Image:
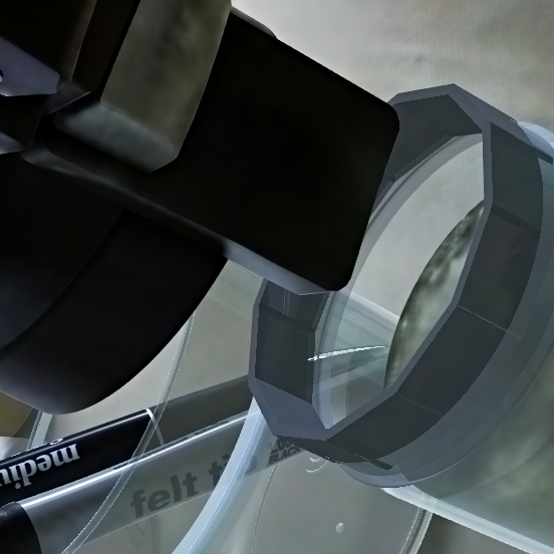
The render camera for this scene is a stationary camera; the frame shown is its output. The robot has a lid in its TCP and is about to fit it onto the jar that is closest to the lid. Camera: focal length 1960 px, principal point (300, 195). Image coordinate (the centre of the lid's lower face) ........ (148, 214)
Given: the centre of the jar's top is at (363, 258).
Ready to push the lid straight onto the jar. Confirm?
Not yet. Tilt the lid's back end 2 deg down in the image, pivoting on its leading end. Move the lid 6.9 mm up in the image and 7.1 mm towards the camera. Then slide it straight on.
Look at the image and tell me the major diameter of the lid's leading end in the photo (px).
444
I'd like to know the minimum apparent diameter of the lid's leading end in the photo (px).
171
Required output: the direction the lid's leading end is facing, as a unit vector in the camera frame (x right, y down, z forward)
[0.78, 0.46, 0.43]
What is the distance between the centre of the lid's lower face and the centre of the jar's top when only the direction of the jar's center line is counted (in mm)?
23.8
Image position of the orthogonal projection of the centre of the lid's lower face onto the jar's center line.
(198, 171)
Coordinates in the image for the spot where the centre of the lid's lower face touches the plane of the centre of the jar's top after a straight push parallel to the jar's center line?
(311, 296)
